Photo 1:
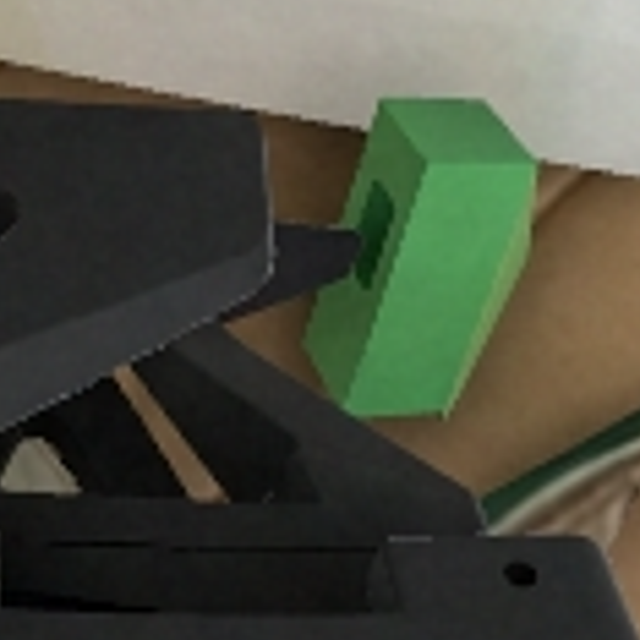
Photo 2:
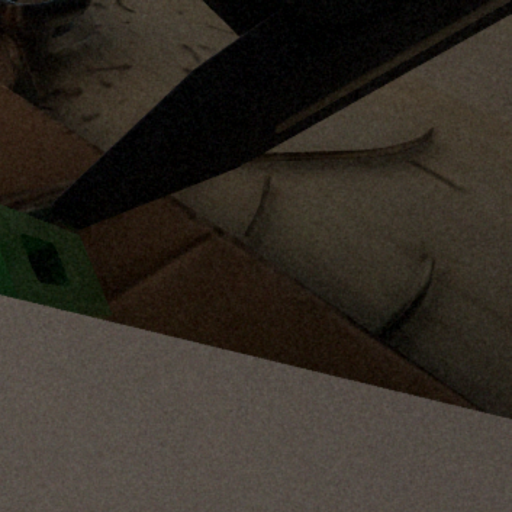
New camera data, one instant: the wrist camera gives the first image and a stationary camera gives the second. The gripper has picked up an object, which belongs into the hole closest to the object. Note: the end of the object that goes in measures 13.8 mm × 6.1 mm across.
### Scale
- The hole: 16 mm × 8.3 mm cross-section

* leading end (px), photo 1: (356, 252)
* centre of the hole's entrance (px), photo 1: (371, 235)
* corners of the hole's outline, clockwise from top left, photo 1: (374, 174), (397, 206), (367, 295), (346, 262)
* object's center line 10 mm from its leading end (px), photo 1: (294, 261)
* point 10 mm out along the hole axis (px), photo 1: (309, 235)
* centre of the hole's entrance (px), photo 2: (46, 261)
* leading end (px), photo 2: (60, 220)
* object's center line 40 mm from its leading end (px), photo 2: (315, 60)
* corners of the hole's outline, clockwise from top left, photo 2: (18, 232), (54, 243), (71, 287), (38, 282)
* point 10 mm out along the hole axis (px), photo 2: (103, 234)
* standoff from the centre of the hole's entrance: 5 mm
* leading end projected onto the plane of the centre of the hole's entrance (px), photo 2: (34, 233)
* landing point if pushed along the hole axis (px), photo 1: (385, 252)
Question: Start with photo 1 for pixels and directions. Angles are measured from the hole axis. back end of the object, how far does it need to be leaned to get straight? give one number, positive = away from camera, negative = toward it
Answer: +3°
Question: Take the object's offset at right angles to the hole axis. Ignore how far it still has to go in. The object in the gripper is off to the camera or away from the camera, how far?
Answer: To the camera, 4 mm.
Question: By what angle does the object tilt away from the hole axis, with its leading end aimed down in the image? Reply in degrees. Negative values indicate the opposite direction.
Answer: -7
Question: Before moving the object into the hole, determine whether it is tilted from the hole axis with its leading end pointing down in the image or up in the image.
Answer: up
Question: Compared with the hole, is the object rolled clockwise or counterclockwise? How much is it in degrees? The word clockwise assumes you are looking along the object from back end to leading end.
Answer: clockwise, 11°
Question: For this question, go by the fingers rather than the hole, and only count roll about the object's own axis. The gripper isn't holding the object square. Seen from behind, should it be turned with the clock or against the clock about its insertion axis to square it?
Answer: It should be turned against the clock.
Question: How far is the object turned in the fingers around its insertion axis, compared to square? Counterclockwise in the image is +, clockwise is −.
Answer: -9°
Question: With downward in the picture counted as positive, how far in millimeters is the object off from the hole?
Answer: +3 mm
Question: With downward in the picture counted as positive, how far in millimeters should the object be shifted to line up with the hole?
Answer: -3 mm
